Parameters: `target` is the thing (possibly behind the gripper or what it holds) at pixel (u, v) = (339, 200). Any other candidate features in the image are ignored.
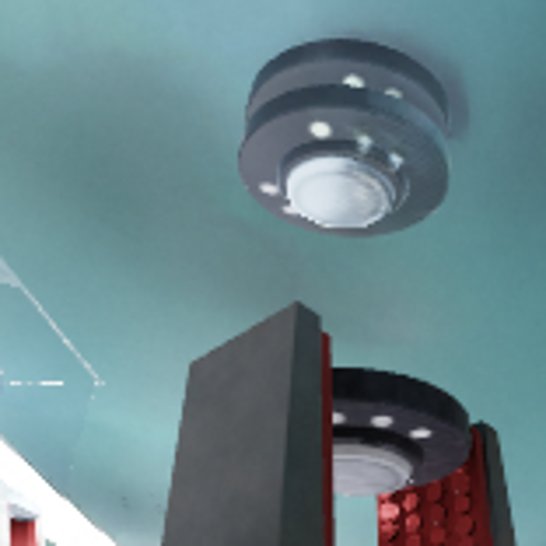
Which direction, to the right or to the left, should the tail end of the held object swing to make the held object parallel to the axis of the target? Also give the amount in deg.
left, 2°

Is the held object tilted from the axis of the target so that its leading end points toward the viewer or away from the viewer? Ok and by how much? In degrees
away, 3°

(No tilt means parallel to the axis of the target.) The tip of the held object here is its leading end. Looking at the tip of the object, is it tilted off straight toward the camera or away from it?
Away

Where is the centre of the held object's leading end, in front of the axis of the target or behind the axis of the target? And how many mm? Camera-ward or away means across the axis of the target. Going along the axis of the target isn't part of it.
behind, 10.2 mm

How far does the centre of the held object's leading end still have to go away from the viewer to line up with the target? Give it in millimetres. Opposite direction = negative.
-10.2
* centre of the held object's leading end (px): (355, 420)
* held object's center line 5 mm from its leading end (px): (353, 449)
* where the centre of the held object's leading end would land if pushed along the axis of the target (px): (374, 238)
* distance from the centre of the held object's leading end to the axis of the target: 12.3 mm
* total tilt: 3°
